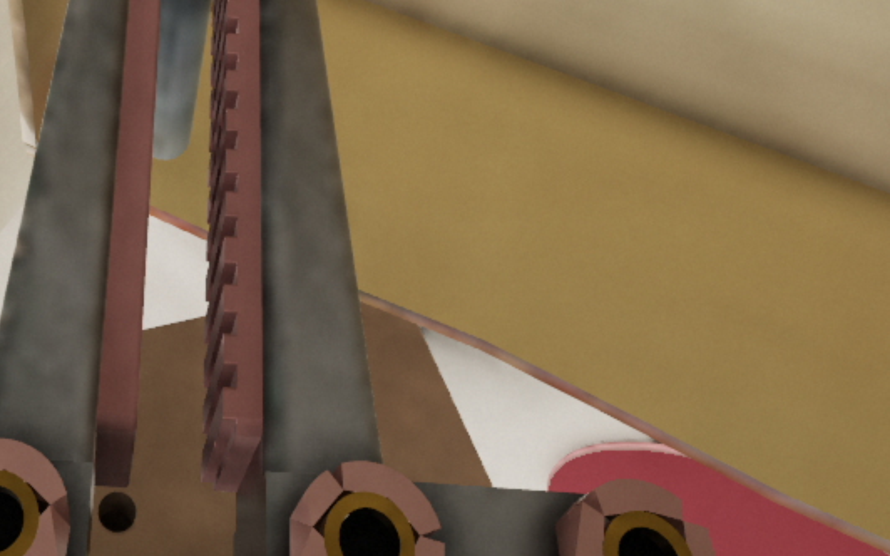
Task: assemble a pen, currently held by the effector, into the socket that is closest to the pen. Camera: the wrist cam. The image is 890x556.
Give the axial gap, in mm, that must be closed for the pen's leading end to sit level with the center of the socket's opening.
125.4 mm
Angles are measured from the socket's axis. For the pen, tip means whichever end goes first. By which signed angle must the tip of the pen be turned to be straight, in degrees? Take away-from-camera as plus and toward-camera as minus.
-6.5°
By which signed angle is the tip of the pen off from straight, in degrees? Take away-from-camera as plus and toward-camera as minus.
+6.5°
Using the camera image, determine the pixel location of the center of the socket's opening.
(117, 511)
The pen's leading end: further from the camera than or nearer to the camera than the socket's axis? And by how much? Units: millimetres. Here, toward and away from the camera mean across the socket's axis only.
9.0 mm further
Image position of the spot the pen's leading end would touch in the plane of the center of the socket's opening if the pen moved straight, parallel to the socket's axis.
(120, 469)
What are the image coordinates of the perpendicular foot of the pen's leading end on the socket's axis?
(159, 192)
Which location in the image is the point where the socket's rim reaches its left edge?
(98, 508)
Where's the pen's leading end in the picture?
(163, 140)
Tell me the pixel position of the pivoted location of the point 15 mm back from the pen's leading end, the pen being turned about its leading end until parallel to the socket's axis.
(171, 75)
